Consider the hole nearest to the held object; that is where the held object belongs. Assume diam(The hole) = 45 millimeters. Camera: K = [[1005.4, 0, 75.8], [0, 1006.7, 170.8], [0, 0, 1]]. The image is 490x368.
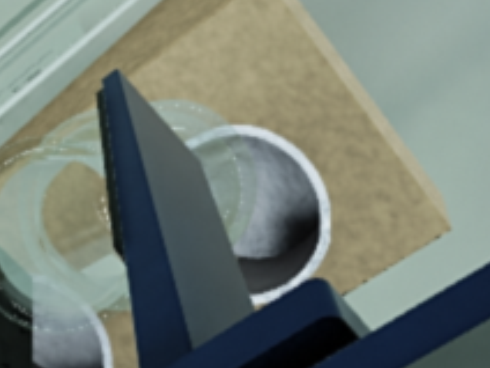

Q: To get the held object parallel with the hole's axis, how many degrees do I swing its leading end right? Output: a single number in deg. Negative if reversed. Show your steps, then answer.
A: Leading end at (175, 184)
50 mm back along its center line: (117, 207)
If it were straight, that would be at (131, 232)
The difference has a component of 14.5 px left
At about 4.55 px/mm, that's 14.5 / 4.55 = 3.2 mm
Its back end leans asin(3.2 / 50) = 4° that way, so its leading end points right
Answer: -4
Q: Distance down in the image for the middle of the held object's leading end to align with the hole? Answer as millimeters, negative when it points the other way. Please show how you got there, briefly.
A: Leading end at (175, 184), hole at (237, 216)
Gap along the axis ≈ 15.3 mm
Pushed straight in, it lands at (185, 172)
Its miss has a component of 40.7 px up in the image
Scale that way ≈ 3.55 px/mm
Offset = 40.7 / 3.55 = 11.5 mm
Answer: 11.5
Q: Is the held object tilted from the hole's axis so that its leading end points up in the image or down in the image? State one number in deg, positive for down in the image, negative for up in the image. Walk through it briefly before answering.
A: Leading end at (175, 184)
50 mm back along its center line: (117, 207)
If it were straight, that would be at (131, 232)
The difference has a component of 24.0 px up in the image
At about 4.53 px/mm, that's 24.0 / 4.53 = 5.3 mm
Its back end leans asin(5.3 / 50) = 6° that way, so its leading end points down in the image
Answer: 6
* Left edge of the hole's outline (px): (155, 210)
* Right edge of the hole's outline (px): (322, 222)
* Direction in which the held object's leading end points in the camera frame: [0.34, -0.09, 0.94]
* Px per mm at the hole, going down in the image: 3.5
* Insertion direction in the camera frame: [0.28, -0.20, 0.94]
